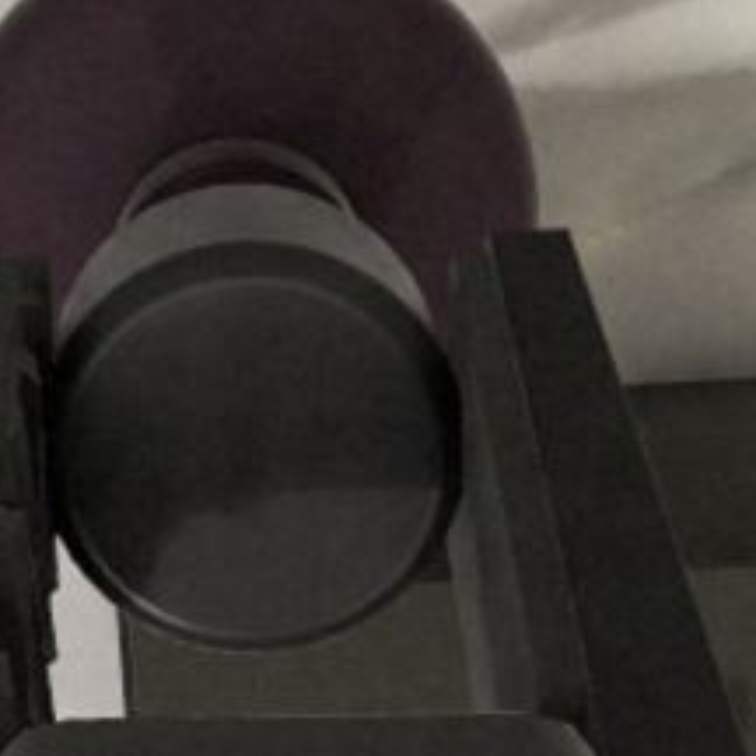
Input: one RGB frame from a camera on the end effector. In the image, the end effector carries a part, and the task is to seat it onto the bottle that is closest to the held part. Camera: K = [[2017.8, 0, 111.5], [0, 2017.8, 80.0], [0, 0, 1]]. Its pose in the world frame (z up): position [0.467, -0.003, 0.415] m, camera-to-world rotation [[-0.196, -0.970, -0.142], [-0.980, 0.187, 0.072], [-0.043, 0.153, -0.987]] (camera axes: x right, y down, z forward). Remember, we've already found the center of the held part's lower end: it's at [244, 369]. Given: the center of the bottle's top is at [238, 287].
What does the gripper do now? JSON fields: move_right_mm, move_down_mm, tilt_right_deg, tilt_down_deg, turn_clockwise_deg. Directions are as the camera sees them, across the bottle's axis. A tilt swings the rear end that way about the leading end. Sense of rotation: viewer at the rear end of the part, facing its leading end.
{"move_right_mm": -0.1, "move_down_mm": -2.0, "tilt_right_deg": 0, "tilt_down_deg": 0, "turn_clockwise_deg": 0}

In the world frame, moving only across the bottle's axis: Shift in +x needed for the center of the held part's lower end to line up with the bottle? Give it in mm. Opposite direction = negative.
2.0

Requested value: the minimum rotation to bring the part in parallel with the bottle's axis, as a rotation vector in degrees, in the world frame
[0, 0, 0]

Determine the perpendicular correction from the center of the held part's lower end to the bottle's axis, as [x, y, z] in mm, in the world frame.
[2.0, -0.3, 0.0]
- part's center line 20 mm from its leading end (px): [250, 446]
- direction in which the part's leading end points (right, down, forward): [0.04, -0.16, 0.99]
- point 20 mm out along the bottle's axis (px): [243, 344]
